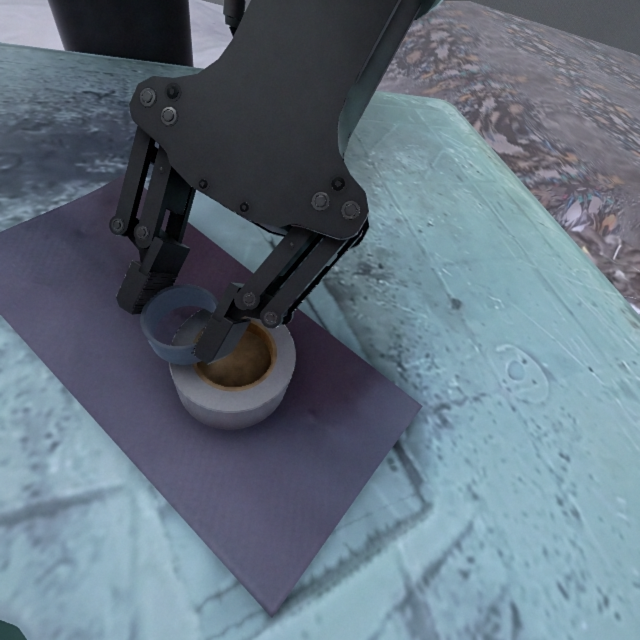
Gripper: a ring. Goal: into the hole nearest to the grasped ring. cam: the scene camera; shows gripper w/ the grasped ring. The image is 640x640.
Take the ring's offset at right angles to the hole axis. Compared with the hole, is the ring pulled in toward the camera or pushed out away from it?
Pushed out
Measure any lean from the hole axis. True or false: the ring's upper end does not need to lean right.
false
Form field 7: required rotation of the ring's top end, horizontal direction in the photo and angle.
Right, 3°
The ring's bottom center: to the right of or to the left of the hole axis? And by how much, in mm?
18.6 mm left
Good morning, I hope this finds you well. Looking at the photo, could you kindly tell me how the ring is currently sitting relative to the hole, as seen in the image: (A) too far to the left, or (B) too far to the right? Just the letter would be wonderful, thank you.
A
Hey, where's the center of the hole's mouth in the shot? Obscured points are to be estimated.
(235, 351)
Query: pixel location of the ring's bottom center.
(188, 332)
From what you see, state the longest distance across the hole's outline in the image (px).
78
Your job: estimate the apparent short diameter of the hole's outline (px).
67
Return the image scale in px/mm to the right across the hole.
2.4
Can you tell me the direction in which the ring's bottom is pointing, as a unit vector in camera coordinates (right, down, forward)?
[-0.18, 0.49, 0.85]
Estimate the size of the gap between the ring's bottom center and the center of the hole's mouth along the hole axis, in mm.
3.1
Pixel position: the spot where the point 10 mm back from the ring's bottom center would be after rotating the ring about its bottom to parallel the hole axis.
(185, 319)
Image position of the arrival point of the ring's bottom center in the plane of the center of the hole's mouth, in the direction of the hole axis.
(188, 335)
